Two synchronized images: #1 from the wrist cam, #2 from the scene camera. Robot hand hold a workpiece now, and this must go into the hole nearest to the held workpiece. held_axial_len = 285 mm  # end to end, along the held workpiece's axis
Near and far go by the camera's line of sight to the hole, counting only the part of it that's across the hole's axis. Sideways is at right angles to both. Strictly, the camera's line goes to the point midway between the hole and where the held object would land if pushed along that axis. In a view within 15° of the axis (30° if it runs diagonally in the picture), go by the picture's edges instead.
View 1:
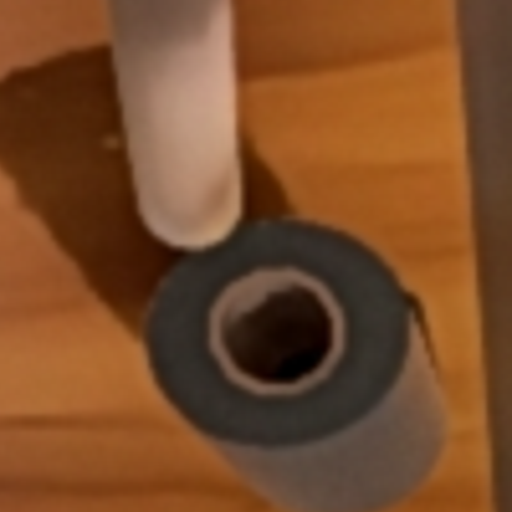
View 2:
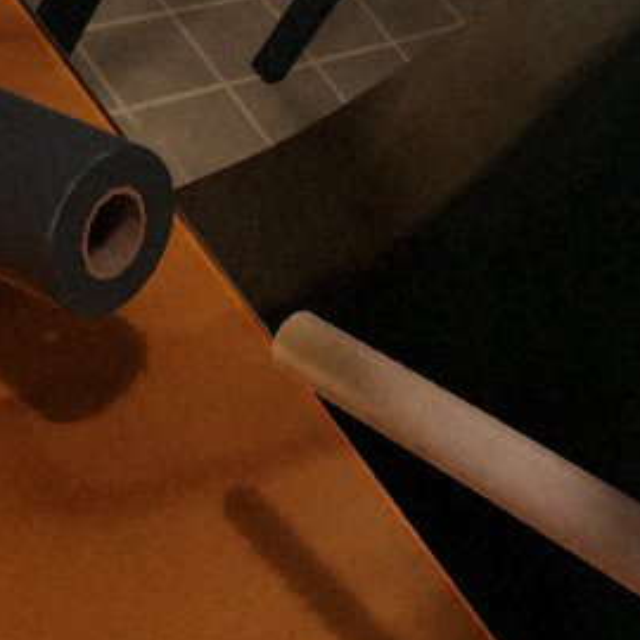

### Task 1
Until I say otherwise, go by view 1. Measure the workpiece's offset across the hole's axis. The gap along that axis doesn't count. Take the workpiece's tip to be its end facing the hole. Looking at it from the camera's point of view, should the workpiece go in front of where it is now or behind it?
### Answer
front
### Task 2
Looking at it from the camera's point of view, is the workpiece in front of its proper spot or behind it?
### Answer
behind
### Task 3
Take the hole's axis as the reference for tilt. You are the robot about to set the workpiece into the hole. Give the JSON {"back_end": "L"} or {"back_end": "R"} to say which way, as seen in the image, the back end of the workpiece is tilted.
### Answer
{"back_end": "R"}
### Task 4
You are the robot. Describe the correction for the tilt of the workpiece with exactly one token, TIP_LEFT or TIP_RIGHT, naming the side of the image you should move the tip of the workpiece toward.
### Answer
TIP_RIGHT
